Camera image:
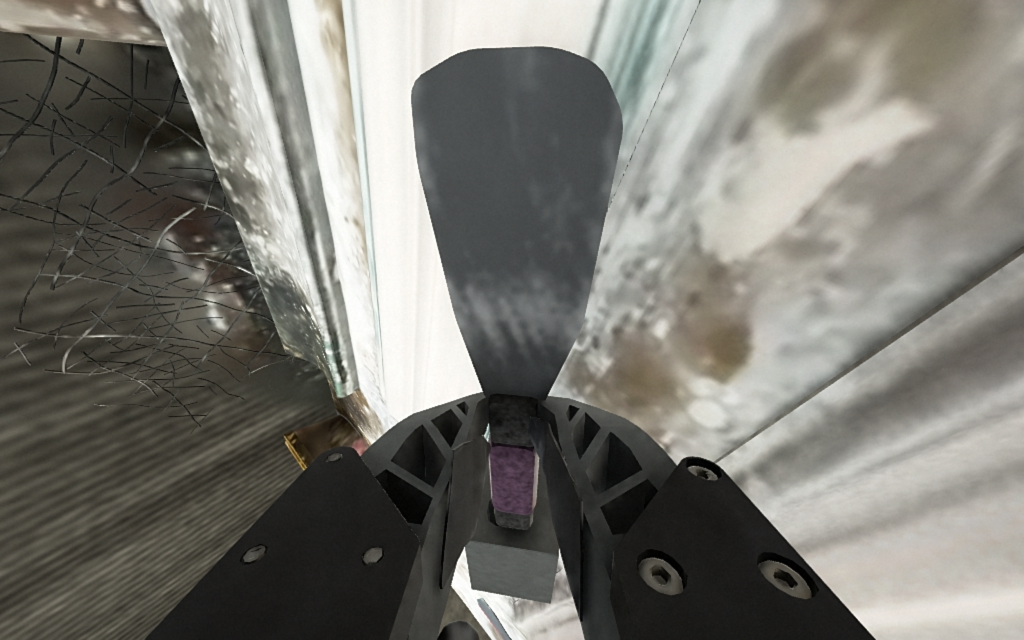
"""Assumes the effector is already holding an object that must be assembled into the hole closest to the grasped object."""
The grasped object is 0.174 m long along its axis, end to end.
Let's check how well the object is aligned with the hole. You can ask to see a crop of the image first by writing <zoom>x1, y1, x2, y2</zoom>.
<zoom>440, 420, 600, 580</zoom>
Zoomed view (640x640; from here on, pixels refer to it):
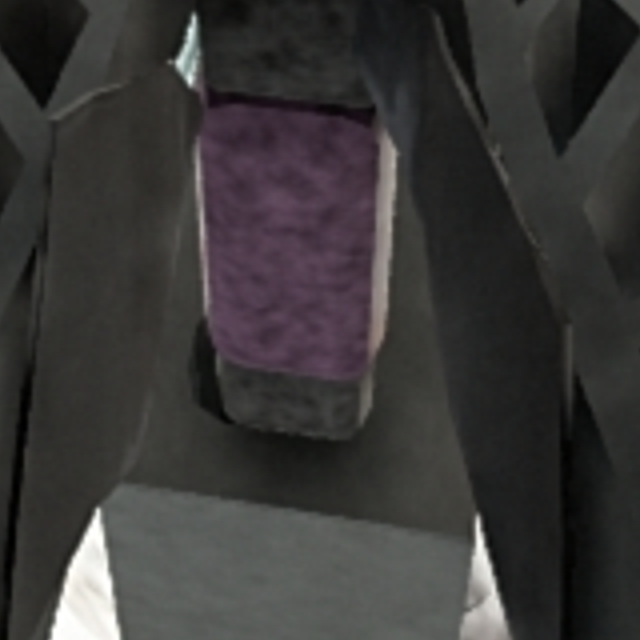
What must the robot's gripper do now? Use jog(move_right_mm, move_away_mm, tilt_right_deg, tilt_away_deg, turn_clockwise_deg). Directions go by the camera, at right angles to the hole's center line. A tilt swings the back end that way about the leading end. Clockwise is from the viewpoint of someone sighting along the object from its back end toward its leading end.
jog(-2.1, 4.4, 0, 0, 0)
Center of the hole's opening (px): [279, 360]
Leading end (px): [296, 394]
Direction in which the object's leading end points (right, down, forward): [0.00, 0.85, 0.53]
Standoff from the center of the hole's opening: 1.0 mm
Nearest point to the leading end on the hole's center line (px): [279, 356]
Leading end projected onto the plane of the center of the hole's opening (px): [296, 398]
